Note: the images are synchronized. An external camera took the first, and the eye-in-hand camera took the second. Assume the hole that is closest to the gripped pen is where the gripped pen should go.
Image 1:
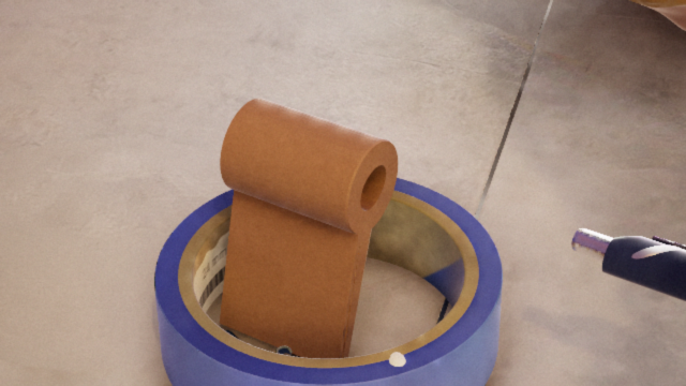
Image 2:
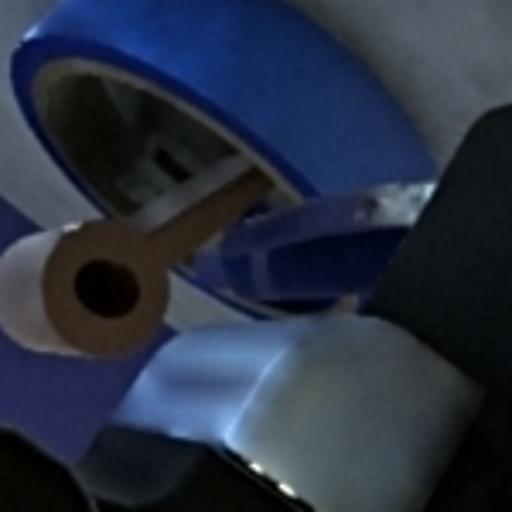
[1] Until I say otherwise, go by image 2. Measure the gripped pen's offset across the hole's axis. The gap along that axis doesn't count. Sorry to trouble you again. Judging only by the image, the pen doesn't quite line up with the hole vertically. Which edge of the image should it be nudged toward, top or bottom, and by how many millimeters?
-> Bottom, 2 mm
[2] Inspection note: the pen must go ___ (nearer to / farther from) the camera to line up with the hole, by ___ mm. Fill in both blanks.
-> Farther from, 5 mm
